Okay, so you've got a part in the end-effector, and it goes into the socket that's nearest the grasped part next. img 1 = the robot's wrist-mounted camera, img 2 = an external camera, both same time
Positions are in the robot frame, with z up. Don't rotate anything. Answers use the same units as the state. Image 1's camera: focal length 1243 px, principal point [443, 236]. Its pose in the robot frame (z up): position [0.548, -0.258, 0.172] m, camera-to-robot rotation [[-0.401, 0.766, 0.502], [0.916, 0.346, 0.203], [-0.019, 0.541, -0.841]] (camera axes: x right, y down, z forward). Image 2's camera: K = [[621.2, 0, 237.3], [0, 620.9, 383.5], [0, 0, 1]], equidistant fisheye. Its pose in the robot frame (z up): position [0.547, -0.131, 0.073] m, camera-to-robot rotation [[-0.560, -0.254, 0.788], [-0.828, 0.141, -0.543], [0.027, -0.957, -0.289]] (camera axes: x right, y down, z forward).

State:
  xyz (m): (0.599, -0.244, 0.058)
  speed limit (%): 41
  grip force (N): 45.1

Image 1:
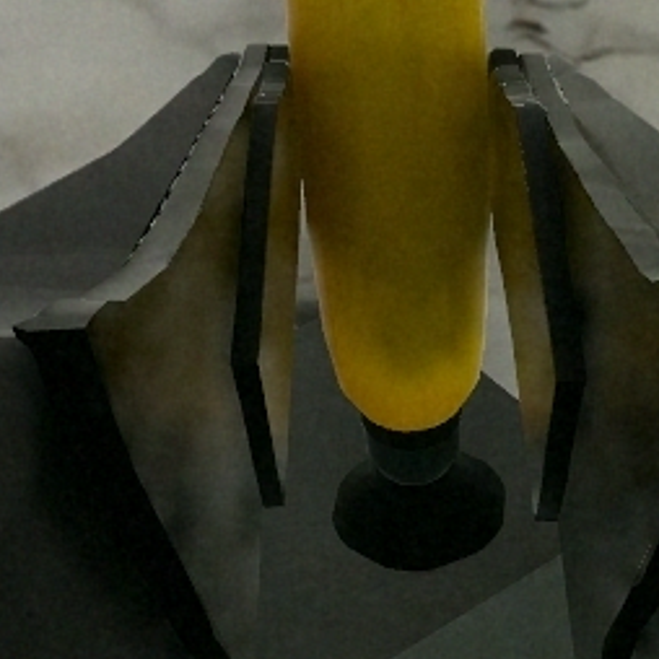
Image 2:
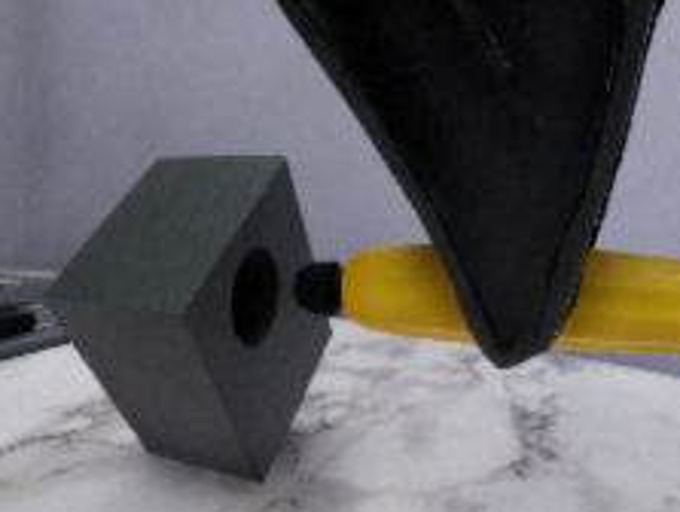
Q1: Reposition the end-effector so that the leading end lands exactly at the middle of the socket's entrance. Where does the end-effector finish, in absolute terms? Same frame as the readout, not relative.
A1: (0.609, -0.239, 0.055)

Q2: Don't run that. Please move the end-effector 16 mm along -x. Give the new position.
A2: (0.583, -0.244, 0.058)

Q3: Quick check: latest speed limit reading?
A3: 41%
